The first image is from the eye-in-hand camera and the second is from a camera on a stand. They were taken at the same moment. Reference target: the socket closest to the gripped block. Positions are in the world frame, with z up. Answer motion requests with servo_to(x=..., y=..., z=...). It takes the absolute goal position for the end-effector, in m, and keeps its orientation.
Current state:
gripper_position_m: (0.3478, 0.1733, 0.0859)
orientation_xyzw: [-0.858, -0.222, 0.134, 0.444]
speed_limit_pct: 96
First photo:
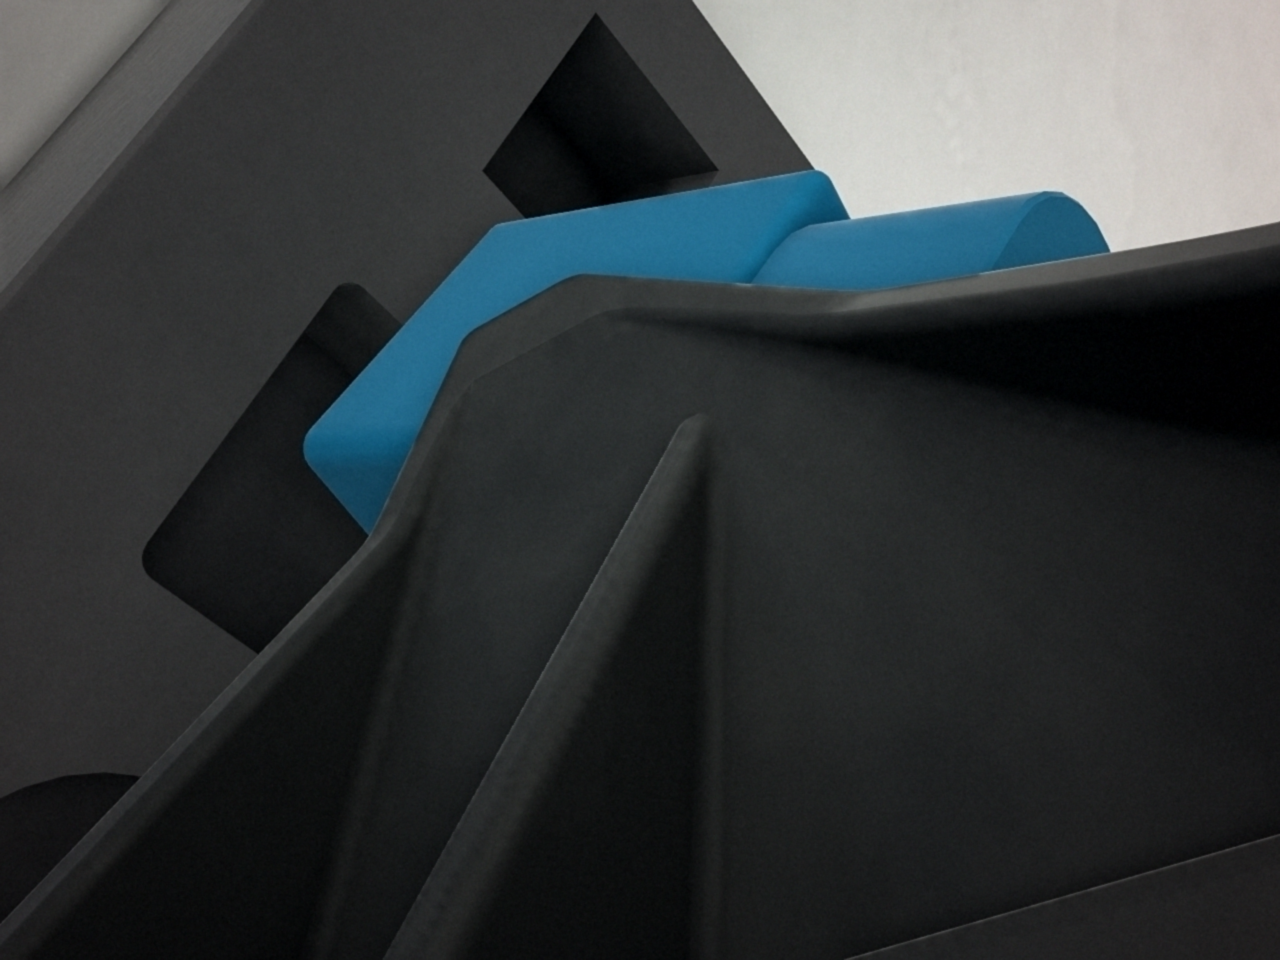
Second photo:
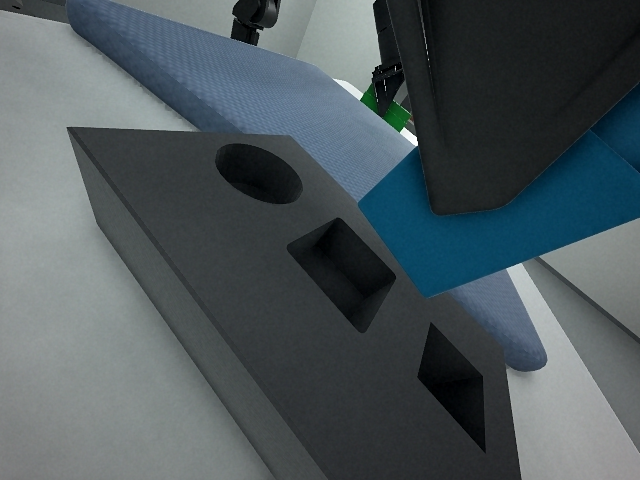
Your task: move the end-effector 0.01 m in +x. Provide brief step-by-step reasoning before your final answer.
Now at (0.3478, 0.1733, 0.0859)
Move by (0.0100, 0.0000, 0.0000)
x: 0.3478 + 0.0100 = 0.3578
y: 0.1733 + 0.0000 = 0.1733
z: 0.0859 + 0.0000 = 0.0859
Answer: servo_to(x=0.3578, y=0.1733, z=0.0859)
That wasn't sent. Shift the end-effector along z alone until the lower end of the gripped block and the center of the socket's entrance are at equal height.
servo_to(x=0.3478, y=0.1733, z=0.0623)
